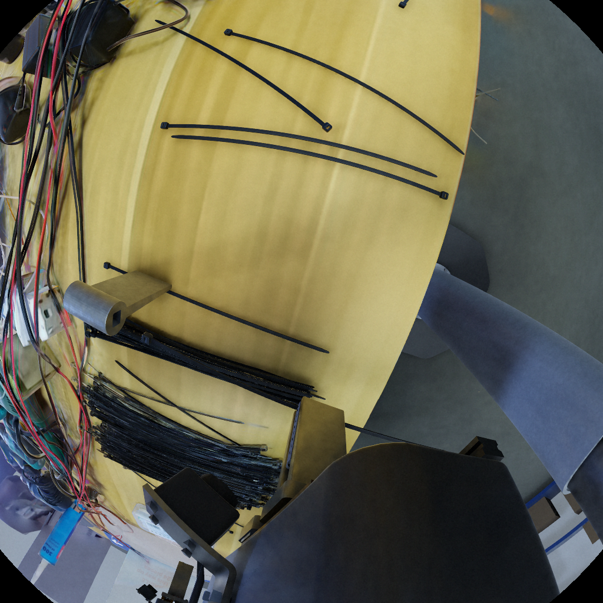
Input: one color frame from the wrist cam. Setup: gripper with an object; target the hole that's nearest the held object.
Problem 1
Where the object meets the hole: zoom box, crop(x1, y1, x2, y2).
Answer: crop(80, 270, 180, 370)
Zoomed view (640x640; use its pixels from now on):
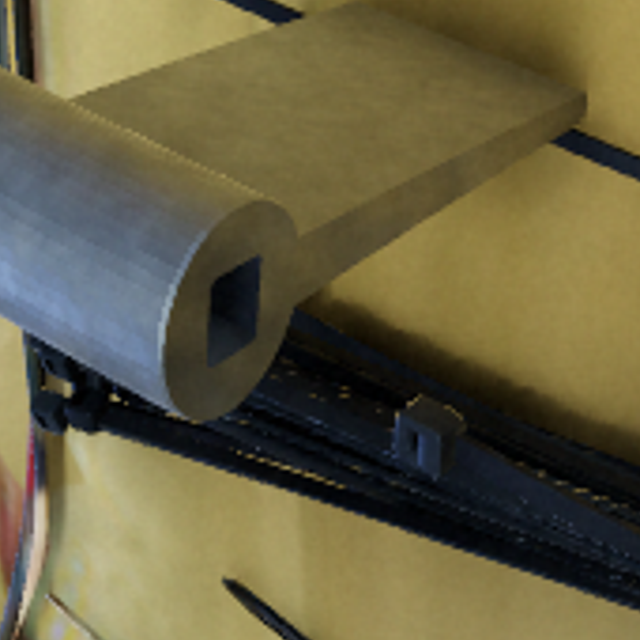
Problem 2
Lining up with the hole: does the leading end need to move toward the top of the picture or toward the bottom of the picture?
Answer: Up
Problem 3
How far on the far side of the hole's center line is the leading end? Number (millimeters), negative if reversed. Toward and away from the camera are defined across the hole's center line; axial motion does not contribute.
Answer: 5.1
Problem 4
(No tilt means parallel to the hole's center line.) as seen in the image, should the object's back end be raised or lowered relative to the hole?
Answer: it should be raised.
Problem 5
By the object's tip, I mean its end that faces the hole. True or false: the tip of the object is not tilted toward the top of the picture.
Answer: False
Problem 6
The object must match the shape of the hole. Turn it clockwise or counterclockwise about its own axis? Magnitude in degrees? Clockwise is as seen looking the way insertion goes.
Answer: Unclear from this view: somewhere between 9 deg clockwise and 21 deg counterclockwise. A closer look or another angle would help.
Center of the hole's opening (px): (234, 311)
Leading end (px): (405, 422)
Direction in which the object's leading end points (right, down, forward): [-0.92, -0.40, -0.03]
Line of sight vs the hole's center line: 58 deg
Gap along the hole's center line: 17.8 mm
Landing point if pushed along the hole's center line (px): (250, 347)
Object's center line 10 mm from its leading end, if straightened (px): (499, 466)
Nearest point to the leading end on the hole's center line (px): (391, 388)
